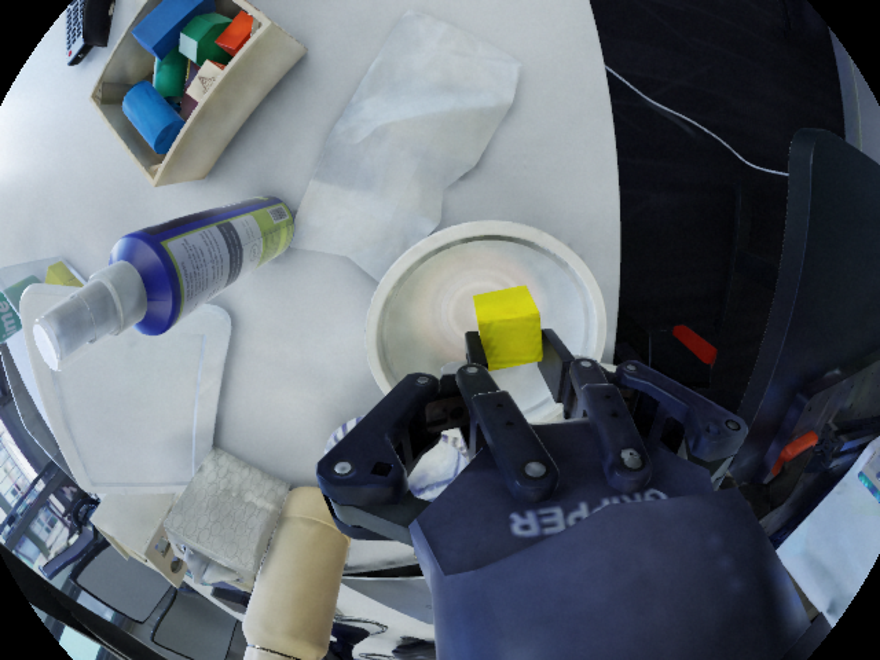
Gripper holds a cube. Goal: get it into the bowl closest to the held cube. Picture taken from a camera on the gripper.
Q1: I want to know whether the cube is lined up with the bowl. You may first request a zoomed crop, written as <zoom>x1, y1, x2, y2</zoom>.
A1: <zoom>200, 0, 740, 540</zoom>
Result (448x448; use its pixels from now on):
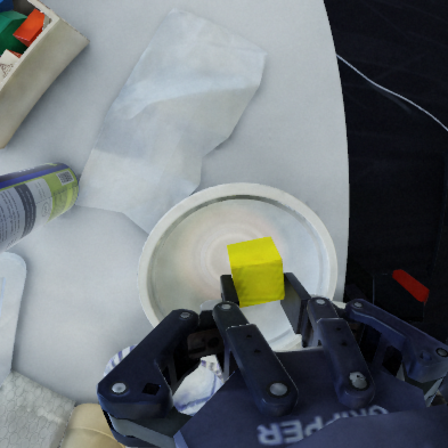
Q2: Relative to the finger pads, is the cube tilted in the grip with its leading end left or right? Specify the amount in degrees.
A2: 1° right
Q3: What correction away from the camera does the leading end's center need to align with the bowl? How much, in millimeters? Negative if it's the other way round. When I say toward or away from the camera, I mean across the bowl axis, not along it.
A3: 27
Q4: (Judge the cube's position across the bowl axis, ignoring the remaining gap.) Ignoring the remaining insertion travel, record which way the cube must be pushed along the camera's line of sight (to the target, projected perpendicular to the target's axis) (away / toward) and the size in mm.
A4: Away, 27 mm
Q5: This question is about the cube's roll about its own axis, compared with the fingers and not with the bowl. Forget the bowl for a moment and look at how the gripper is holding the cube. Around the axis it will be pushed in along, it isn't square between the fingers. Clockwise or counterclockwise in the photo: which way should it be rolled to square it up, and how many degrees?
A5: clockwise, 11 degrees
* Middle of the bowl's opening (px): [241, 288]
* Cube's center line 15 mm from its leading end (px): [255, 271]
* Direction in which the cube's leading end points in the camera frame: [0.00, -0.55, 0.84]
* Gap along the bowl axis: 13 mm
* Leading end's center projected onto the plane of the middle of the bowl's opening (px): [248, 251]
